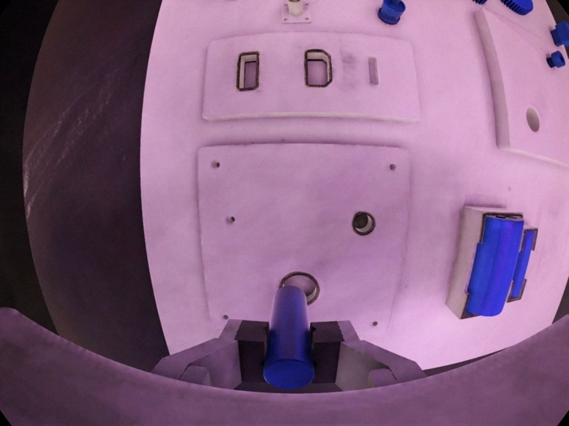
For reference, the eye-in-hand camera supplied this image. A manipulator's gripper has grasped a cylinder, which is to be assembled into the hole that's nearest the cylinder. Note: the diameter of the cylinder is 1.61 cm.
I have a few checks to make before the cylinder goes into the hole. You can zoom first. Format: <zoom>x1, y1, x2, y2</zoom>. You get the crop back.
<zoom>190, 226, 390, 426</zoom>
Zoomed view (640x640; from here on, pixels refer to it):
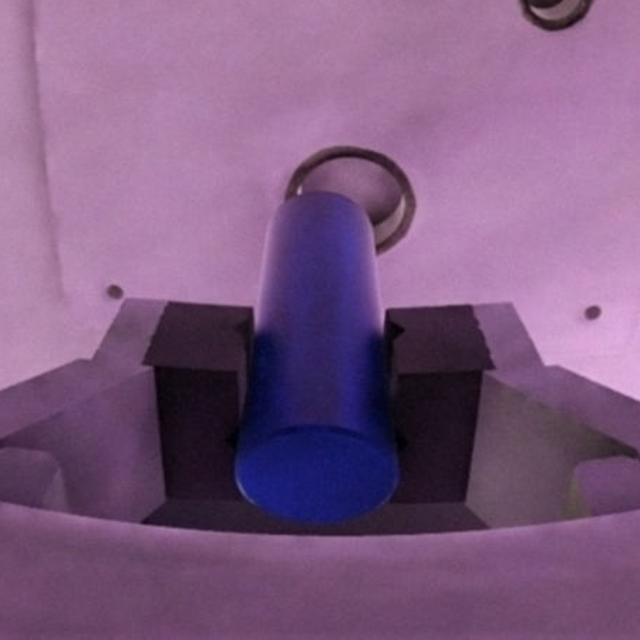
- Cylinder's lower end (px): [320, 235]
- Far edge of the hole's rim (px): [343, 252]
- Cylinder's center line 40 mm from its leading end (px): [316, 419]
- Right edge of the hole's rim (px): [404, 212]
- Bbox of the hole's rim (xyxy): [295, 157, 404, 252]
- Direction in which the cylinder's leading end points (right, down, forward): [0.03, -0.18, 0.98]
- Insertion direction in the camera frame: [0.10, -0.16, 0.98]
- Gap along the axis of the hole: 15.0 mm
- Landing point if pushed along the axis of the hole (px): [327, 191]
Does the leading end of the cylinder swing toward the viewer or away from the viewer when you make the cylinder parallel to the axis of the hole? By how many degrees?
Away, 1°
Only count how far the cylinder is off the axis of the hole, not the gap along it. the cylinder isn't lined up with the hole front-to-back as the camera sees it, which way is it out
forward, toward the camera
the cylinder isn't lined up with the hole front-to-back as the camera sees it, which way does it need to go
back, away from the camera
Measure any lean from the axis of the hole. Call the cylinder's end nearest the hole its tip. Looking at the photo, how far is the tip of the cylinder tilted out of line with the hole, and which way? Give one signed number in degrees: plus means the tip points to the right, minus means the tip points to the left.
-4°
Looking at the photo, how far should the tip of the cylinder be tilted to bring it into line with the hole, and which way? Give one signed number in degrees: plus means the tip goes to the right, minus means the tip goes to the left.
4°
